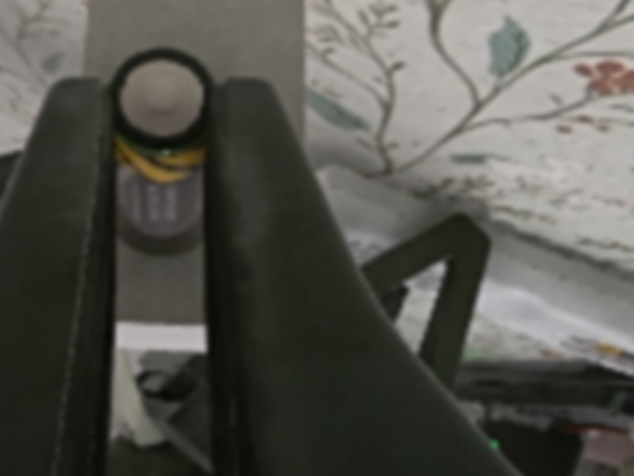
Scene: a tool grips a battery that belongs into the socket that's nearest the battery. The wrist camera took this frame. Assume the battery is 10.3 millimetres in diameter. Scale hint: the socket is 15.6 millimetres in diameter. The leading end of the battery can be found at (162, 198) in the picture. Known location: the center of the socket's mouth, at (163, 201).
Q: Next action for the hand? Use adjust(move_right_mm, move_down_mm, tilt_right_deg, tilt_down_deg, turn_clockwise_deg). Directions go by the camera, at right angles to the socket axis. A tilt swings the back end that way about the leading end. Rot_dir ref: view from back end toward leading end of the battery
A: adjust(0.2, -1.6, 0, 1, 0)
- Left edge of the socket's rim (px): (104, 201)
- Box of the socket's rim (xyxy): [104, 146, 221, 257]
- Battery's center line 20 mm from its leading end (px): (162, 160)
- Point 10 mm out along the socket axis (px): (163, 185)

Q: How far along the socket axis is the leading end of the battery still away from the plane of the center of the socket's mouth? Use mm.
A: Hard to tell when looking along the axis: roughly 0 to 13 mm. A side view would help.
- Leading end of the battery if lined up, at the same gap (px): (163, 186)
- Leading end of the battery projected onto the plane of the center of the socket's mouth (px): (162, 212)
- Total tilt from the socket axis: 0.5°
